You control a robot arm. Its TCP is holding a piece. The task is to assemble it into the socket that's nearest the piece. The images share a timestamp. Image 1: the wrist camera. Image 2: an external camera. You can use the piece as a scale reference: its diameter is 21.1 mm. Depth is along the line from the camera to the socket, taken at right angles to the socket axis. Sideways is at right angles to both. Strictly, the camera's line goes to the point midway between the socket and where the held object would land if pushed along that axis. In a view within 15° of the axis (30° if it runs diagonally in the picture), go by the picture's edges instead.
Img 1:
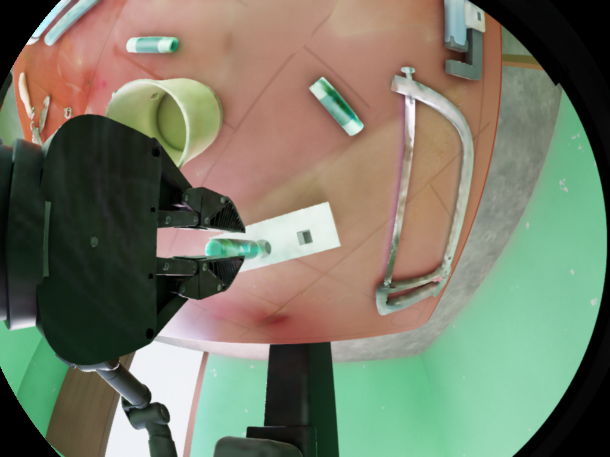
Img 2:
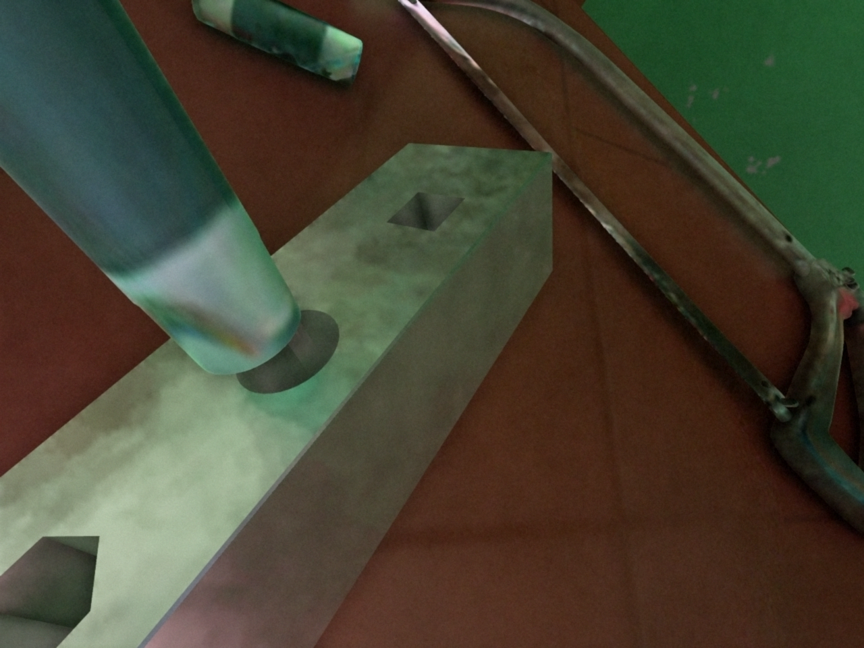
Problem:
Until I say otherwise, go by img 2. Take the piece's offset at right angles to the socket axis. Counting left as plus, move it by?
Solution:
-3.8 mm

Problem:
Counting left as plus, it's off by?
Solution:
3.8 mm

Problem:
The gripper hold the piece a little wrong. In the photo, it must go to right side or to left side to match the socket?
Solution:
Right side

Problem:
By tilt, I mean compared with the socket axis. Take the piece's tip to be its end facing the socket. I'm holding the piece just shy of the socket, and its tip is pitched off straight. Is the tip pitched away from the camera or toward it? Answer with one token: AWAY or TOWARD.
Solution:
TOWARD

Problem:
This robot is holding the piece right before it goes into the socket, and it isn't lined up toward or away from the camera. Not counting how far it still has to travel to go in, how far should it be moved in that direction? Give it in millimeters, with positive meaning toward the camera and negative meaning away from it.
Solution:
-0.8 mm
